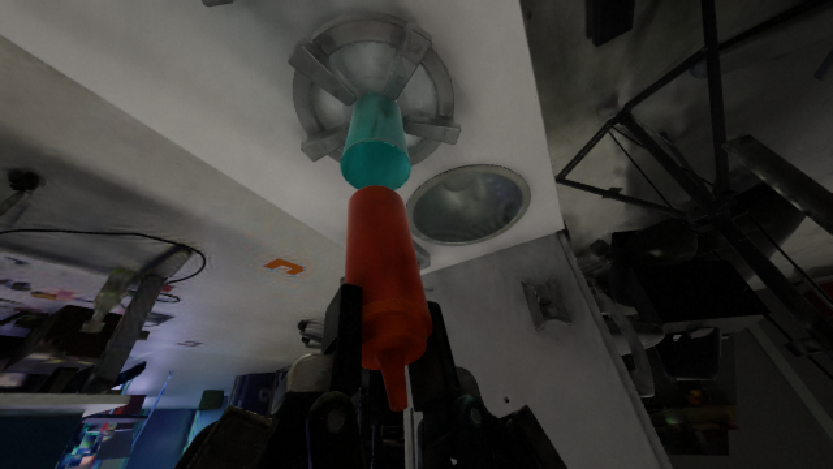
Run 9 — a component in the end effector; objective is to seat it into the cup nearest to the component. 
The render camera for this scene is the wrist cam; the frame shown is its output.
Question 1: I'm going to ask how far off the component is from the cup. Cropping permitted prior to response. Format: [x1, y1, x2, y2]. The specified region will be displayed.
[130, 10, 570, 450]
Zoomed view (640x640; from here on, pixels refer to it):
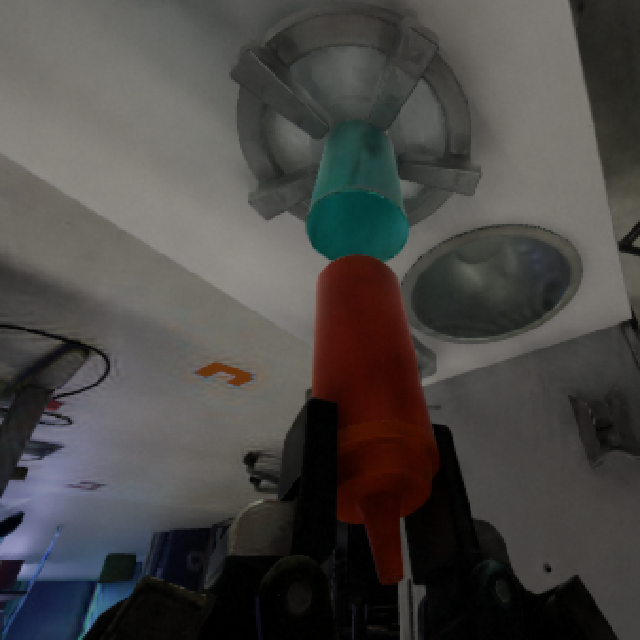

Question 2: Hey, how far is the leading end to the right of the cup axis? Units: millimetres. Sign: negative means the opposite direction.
1

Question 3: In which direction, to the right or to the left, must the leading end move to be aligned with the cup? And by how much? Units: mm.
1 mm left

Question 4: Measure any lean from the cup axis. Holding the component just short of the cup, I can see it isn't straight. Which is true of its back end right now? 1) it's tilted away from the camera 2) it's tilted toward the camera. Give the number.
2

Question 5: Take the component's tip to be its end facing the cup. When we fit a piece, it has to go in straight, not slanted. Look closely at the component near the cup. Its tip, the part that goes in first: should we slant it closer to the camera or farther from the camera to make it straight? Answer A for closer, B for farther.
A

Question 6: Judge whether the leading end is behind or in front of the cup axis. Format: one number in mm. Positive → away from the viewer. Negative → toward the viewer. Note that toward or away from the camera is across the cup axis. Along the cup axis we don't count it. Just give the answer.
0

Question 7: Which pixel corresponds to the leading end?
[358, 288]

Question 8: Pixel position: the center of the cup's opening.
[358, 232]

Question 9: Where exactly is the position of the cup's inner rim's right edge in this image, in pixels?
[406, 235]

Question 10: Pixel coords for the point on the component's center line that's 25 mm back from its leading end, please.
[358, 328]

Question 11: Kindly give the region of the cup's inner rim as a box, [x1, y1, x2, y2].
[308, 191, 406, 266]

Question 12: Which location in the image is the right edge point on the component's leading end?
[399, 289]

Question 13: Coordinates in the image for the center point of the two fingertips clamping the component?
[369, 427]

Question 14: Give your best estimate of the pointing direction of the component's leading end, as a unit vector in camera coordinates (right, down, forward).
[-0.11, -0.68, 0.73]

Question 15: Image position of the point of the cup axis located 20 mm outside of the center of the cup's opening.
[357, 263]

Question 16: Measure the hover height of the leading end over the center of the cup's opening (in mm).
34

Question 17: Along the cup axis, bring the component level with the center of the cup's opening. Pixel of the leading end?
[359, 232]
